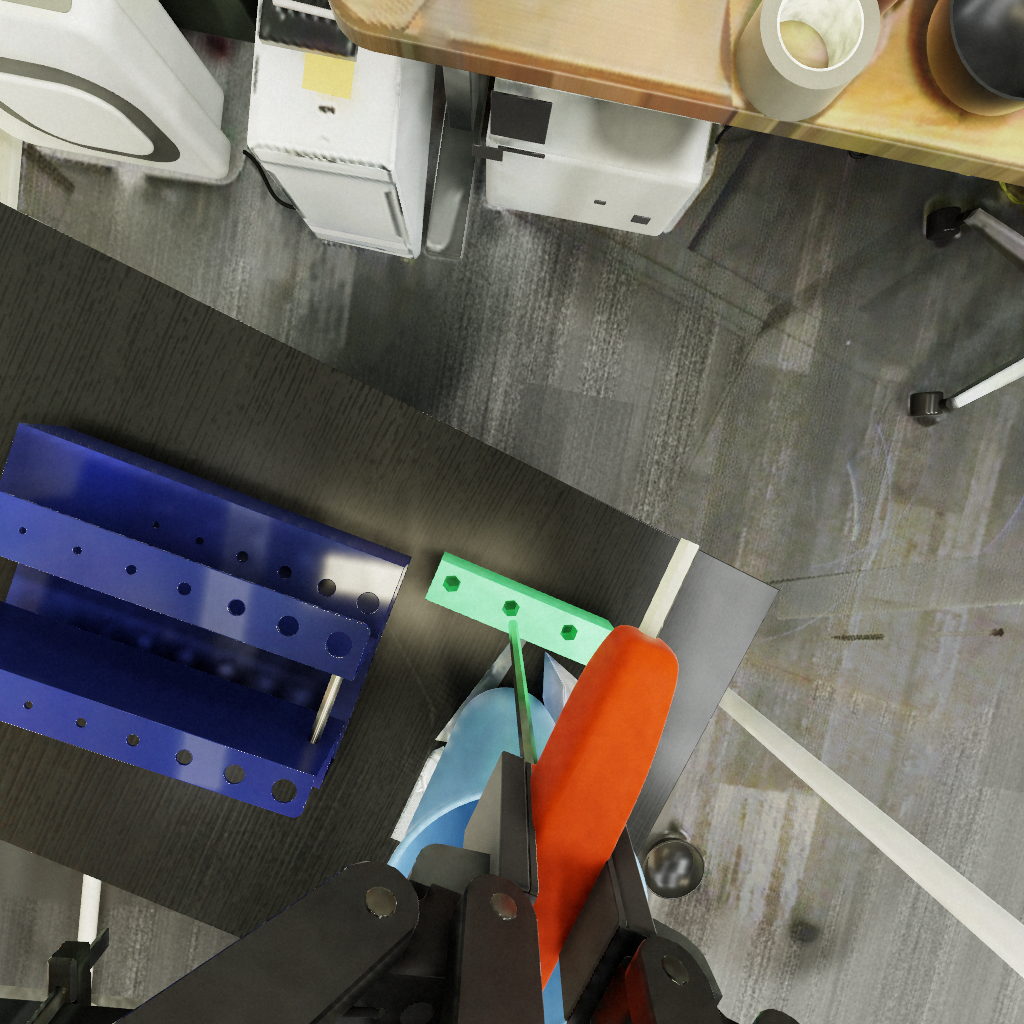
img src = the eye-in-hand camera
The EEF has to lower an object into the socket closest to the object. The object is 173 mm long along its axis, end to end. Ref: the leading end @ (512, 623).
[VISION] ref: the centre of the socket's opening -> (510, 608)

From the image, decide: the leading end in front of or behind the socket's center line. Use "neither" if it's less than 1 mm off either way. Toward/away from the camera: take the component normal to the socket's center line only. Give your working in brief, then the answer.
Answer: Leading end at (512, 623), socket at (510, 608)
Gap along the axis ≈ 15.1 mm
Pushed straight in, it lands at (511, 614)
Its miss has a component of 6.5 px away from the viewer
Scale that way ≈ 1.92 px/mm
Offset = 6.5 / 1.92 = 3.4 mm
Final answer: behind
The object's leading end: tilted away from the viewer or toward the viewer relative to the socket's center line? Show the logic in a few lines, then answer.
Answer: If it were straight, the object would be seen about 17° from end-on
It's seen about 15° from end-on
Its rear end leans 17 - 15 = 2° toward the viewer, so its leading end points away from the viewer
Final answer: away
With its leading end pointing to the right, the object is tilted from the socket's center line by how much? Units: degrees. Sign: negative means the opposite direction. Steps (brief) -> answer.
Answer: Leading end at (512, 623)
50 mm back along its center line: (519, 656)
If it were straight, that would be at (518, 660)
The difference has a component of 1.3 px to the right
At about 2.53 px/mm, that's 1.3 / 2.53 = 0.5 mm
Its rear end leans asin(0.5 / 50) = 1° that way, so its leading end points to the left
Final answer: -1
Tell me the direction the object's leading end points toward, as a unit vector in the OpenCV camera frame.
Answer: [-0.05, -0.06, 1.00]
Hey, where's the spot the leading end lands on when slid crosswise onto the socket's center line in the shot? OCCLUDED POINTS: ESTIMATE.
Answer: (512, 616)
